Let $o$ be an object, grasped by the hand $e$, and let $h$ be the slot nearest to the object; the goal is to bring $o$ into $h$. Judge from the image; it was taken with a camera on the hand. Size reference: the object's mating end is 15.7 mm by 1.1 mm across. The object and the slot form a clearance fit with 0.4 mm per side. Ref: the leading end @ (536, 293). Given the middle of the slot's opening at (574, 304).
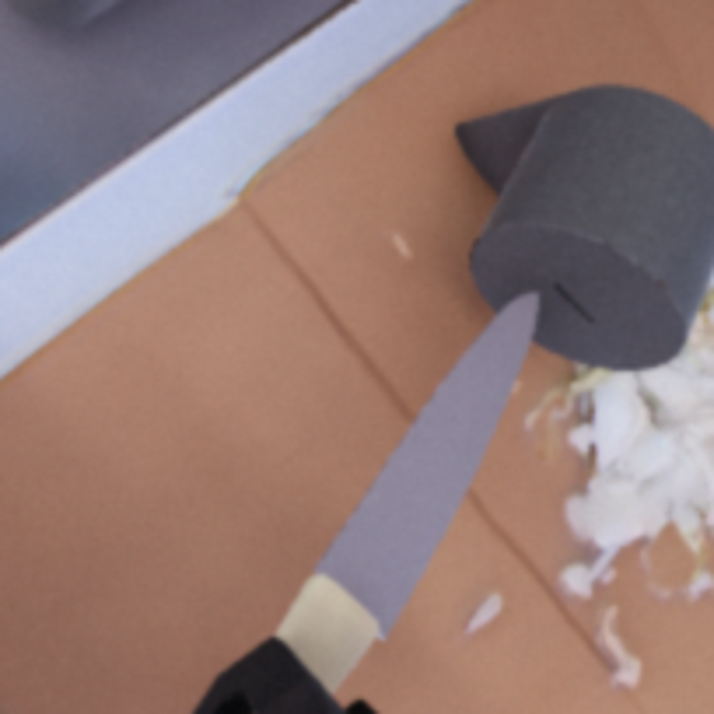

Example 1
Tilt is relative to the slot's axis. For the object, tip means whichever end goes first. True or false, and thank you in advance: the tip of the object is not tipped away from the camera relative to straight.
False

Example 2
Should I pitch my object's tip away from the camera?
No.

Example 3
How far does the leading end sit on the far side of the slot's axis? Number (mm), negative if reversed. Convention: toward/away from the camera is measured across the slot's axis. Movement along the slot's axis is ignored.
-1.7

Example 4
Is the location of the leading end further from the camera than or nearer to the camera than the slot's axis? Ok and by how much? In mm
1.7 mm nearer

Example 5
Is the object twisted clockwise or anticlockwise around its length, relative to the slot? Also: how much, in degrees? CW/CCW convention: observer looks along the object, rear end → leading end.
Can't tell exactly from this view: probably between 16 degrees clockwise and 12 degrees anticlockwise. A closer look or another angle would help.

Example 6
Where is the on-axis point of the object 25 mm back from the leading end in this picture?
(499, 355)

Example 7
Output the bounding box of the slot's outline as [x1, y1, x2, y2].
[552, 284, 596, 322]

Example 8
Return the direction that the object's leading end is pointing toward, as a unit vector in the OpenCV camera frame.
[0.39, -0.69, 0.62]

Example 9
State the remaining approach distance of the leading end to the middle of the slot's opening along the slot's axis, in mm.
3.4 mm

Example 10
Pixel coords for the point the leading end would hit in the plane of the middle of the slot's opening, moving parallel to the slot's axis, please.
(541, 283)

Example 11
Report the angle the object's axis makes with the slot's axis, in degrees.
13
